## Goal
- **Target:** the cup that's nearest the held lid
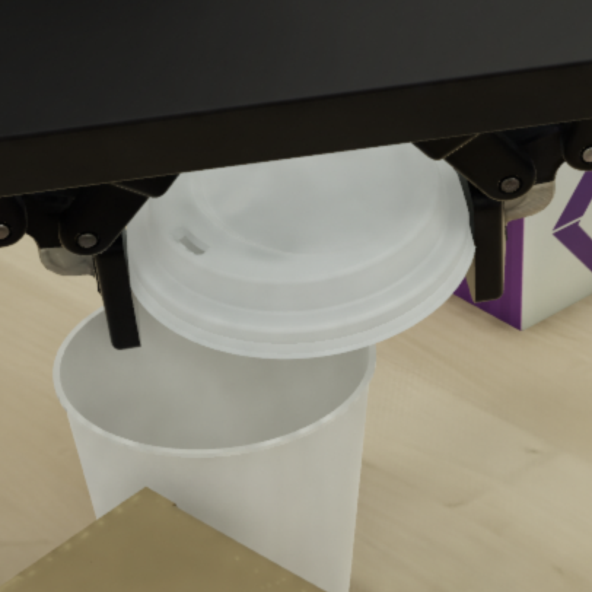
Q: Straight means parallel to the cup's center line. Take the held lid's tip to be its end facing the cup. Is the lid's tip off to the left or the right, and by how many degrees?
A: The right, 2°
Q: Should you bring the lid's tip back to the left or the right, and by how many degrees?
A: The left, 2°
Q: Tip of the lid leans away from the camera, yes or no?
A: Yes
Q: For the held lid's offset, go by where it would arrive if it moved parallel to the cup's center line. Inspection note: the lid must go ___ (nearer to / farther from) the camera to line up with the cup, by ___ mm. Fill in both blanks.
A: Nearer to, 12.1 mm
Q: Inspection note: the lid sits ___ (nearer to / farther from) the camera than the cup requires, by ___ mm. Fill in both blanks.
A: Farther from, 12.1 mm
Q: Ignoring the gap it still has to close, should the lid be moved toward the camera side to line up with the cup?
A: Yes
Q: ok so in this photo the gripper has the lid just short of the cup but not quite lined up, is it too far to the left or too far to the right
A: too far to the right
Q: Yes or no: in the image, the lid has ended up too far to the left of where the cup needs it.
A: No
